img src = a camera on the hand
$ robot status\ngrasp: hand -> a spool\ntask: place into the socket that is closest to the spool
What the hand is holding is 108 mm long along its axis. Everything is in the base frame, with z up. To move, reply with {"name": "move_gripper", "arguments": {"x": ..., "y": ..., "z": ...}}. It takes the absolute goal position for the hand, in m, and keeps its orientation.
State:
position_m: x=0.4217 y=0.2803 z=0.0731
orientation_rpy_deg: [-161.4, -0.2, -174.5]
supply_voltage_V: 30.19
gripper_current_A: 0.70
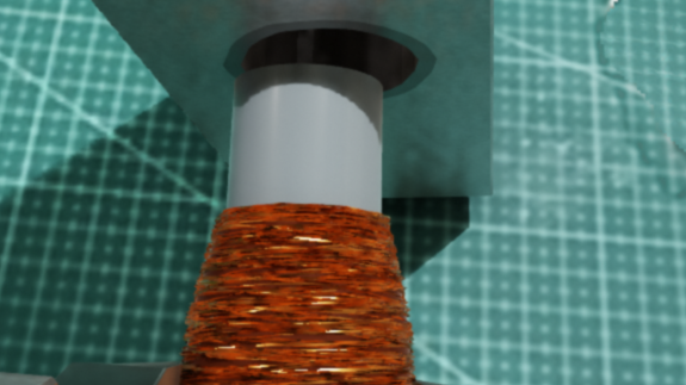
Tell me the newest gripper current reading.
0.70 A

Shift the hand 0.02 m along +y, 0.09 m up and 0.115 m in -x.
{"name": "move_gripper", "arguments": {"x": 0.3067, "y": 0.3003, "z": 0.1631}}
